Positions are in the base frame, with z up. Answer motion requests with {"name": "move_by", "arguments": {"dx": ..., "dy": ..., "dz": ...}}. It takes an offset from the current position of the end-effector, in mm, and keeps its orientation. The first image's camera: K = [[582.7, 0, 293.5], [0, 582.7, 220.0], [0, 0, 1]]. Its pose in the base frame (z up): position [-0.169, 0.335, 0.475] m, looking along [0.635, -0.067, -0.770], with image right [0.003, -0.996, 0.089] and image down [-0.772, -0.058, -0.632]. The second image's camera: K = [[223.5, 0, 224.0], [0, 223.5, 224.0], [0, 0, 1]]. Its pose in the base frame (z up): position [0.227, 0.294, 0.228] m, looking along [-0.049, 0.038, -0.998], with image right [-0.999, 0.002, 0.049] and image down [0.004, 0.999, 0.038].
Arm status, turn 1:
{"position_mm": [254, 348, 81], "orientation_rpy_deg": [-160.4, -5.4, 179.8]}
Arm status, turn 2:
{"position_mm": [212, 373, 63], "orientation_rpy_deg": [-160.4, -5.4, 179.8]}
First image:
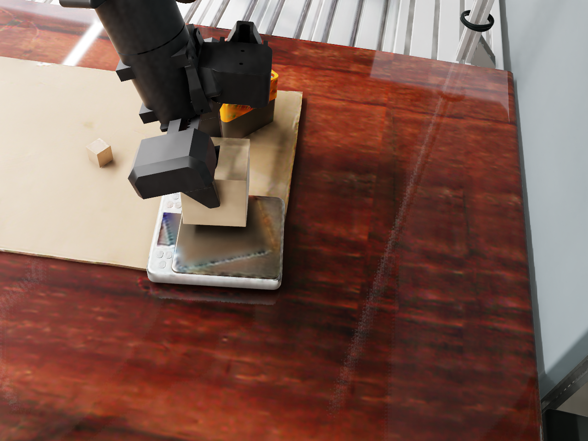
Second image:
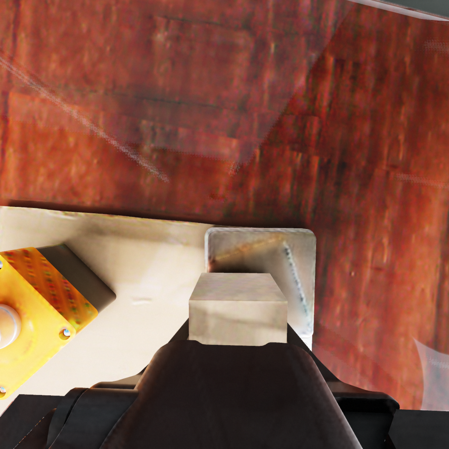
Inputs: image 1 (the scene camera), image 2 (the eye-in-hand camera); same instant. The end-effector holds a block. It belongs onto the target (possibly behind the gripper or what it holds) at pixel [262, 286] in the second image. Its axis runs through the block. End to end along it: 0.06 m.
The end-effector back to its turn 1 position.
{"name": "move_by", "arguments": {"dx": 42, "dy": -25, "dz": 18}}

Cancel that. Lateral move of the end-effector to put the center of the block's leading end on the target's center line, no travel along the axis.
{"name": "move_by", "arguments": {"dx": -26, "dy": -14, "dz": 0}}
